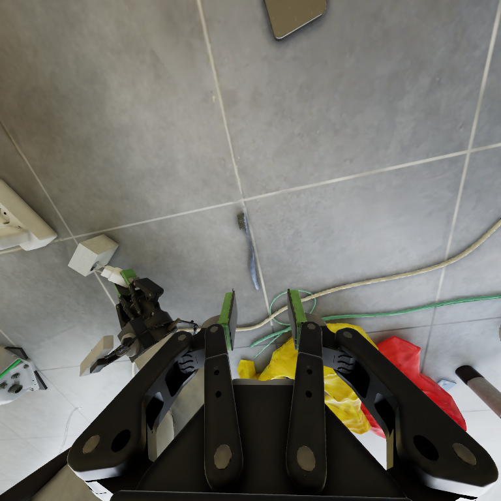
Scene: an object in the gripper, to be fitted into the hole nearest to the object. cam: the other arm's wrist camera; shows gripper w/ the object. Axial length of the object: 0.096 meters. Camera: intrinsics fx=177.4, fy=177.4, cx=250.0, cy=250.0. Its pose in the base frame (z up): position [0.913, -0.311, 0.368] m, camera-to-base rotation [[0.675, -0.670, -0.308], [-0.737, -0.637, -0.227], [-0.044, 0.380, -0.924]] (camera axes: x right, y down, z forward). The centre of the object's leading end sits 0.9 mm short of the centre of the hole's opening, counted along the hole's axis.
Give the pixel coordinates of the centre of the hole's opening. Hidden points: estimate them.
(94, 266)
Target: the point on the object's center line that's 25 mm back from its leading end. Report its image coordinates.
(107, 271)
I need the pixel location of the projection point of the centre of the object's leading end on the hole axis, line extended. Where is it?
(95, 266)
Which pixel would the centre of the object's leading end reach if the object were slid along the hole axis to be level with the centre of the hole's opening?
(94, 265)
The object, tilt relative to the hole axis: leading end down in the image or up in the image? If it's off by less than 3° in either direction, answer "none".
down
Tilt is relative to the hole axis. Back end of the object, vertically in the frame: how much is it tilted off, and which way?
10°, up
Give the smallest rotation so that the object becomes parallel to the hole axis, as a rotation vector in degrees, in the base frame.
[-13, 0, 0]
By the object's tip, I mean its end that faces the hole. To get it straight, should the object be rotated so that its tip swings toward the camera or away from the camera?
Away from the camera
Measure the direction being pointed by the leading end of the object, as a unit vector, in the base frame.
[-0.03, 0.98, 0.22]
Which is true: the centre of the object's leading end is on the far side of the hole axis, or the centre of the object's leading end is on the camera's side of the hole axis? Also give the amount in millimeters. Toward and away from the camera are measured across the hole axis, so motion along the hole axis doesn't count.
Hard to tell from this view: somewhere between 6.0 mm to the camera's side and 20.0 mm to the far side. I'd look again from closer, or from another side.
